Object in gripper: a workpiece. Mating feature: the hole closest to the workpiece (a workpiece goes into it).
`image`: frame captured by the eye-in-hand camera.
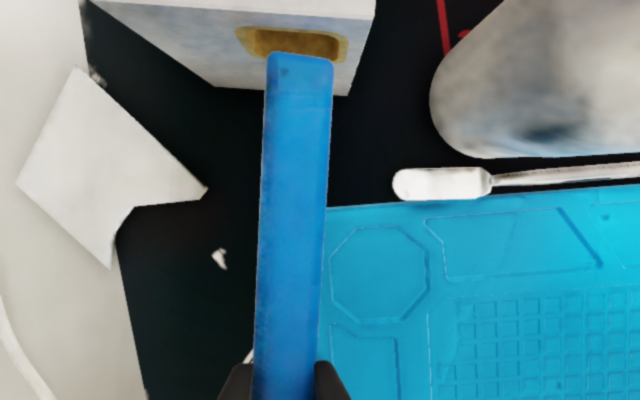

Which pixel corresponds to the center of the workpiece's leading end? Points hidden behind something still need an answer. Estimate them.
(300, 61)

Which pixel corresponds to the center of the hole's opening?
(294, 47)

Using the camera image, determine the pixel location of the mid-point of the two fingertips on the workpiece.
(282, 381)

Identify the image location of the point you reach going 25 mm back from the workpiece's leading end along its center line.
(293, 186)

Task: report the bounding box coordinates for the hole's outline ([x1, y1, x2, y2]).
[244, 29, 339, 61]

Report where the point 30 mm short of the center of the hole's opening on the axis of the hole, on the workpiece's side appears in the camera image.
(285, 187)

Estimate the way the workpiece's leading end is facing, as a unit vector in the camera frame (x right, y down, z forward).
[0.05, -1.00, 0.05]

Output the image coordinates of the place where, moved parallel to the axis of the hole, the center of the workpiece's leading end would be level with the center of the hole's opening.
(301, 39)

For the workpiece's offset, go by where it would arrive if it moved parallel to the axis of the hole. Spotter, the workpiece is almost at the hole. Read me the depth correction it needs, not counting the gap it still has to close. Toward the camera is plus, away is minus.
-5 mm

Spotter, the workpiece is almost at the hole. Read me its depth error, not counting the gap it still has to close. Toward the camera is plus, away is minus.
+5 mm

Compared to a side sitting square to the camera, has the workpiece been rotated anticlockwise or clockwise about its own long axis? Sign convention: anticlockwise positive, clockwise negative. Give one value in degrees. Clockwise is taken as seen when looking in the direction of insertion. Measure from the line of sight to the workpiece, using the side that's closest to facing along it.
-2

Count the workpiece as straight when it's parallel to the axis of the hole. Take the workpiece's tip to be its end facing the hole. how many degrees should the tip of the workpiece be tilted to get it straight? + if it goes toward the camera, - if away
+9°

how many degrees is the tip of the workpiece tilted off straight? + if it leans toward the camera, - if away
-9°

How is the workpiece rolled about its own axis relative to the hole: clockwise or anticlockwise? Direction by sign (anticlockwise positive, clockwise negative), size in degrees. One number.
-7

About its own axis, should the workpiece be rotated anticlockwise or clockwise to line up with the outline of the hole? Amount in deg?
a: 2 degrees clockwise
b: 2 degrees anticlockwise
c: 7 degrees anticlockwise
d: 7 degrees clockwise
c
